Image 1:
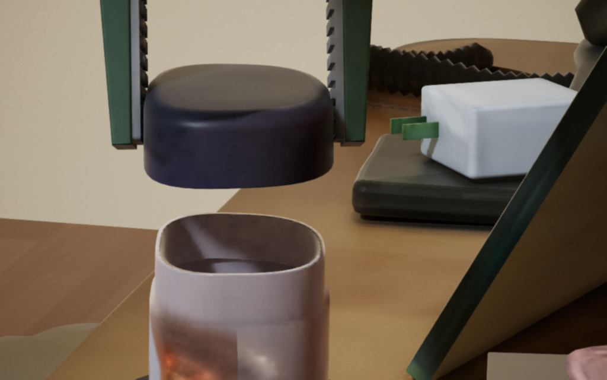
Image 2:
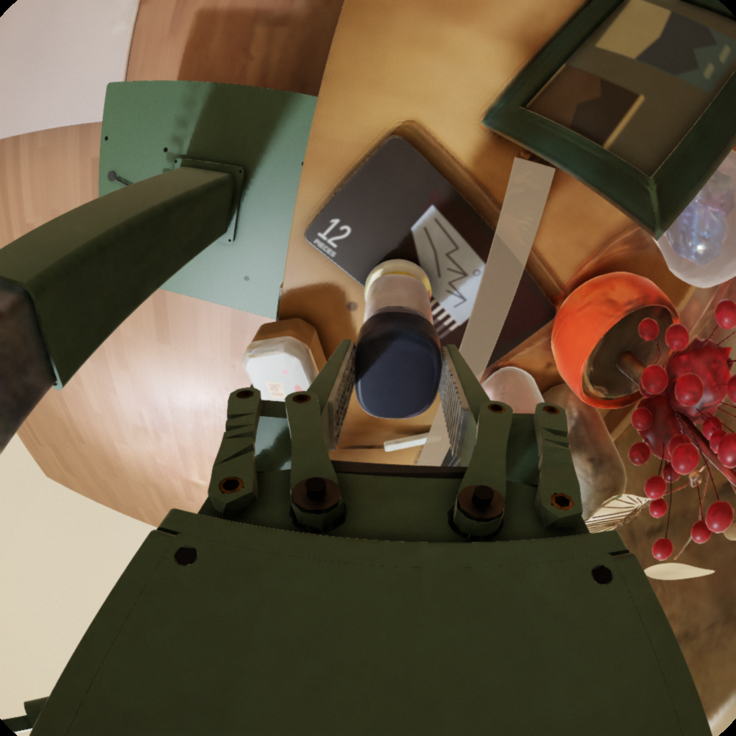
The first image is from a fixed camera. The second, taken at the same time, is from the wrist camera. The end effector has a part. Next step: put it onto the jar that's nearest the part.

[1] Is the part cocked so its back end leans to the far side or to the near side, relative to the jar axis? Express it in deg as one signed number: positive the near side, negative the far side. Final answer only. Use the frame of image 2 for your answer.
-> 0

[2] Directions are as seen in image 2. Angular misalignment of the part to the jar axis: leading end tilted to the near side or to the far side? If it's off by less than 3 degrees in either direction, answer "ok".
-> ok

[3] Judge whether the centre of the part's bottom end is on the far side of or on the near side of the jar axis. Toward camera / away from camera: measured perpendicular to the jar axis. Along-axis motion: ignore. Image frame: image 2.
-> Near side

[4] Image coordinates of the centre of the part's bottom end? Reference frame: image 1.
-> (239, 157)

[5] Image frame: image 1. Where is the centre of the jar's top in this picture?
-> (240, 241)

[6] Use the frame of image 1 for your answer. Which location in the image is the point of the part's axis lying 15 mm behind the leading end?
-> (239, 96)

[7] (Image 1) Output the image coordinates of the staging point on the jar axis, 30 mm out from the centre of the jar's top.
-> (241, 119)

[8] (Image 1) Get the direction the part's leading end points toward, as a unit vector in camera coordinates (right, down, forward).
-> [-0.01, 0.97, 0.26]

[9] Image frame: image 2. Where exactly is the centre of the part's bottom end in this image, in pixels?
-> (398, 360)

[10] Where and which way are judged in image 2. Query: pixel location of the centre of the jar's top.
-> (398, 345)

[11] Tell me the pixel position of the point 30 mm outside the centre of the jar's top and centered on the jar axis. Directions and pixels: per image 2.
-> (398, 378)

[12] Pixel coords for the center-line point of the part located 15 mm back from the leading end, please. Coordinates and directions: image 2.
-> (397, 378)

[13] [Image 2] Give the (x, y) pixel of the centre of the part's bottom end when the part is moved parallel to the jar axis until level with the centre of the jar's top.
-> (397, 339)

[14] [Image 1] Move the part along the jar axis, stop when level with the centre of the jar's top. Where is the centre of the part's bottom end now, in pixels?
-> (238, 236)

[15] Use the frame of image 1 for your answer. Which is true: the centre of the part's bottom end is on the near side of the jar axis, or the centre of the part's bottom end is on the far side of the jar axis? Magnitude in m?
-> Far side, 0.0042 m

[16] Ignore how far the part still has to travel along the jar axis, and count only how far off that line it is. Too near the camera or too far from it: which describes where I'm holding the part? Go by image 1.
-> Too far from it.
